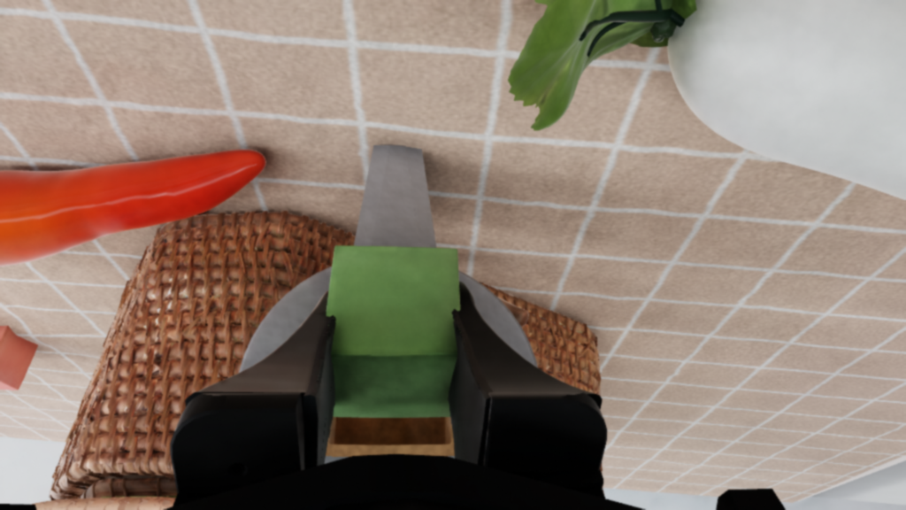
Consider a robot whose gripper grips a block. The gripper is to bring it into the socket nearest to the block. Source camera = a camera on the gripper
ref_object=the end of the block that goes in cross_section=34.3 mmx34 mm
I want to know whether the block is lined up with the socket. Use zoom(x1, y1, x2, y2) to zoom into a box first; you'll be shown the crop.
zoom(220, 230, 500, 510)
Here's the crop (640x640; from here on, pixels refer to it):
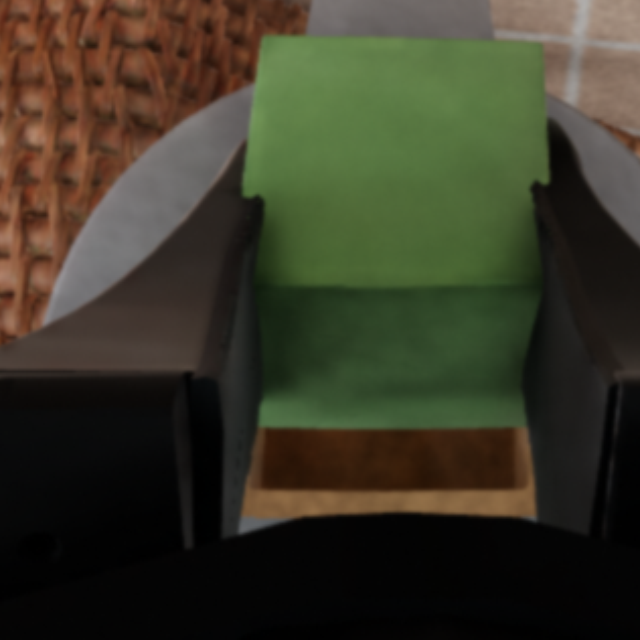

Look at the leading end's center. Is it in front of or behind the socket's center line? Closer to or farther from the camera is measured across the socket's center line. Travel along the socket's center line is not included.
Behind

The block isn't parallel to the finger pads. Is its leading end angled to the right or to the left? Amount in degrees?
Left, 0.1°

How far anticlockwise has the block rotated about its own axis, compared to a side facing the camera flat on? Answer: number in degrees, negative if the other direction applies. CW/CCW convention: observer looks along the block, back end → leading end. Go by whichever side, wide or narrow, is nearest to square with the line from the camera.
-1.3

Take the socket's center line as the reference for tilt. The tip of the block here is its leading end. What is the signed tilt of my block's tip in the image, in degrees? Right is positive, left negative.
1.6°

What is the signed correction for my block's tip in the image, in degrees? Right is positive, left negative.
-1.6°

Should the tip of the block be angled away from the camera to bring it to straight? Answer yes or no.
yes
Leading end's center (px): [398, 310]
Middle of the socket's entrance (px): [393, 354]
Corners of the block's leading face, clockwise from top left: [278, 200], [524, 203], [531, 431], [256, 431]
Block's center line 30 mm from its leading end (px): [399, 175]
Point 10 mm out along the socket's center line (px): [395, 328]
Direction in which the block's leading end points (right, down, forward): [-0.07, 0.64, 0.76]
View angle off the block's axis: 30.5°
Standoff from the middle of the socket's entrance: 10.9 mm
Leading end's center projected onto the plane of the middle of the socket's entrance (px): [397, 338]
